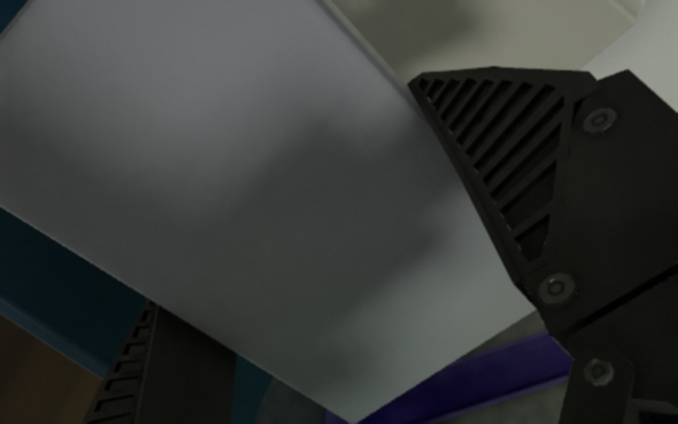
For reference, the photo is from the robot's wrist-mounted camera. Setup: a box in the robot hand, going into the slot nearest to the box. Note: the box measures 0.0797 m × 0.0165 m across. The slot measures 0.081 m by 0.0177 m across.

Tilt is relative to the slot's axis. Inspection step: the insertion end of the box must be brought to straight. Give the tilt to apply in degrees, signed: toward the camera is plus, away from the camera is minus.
5°
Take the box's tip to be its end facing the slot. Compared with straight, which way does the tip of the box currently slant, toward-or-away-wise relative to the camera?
Away from the camera
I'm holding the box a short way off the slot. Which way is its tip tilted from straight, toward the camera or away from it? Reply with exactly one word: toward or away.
away
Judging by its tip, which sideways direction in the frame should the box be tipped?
Left
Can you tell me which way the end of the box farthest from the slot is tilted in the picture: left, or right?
Left
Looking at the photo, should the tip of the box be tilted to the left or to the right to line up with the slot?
To the left.
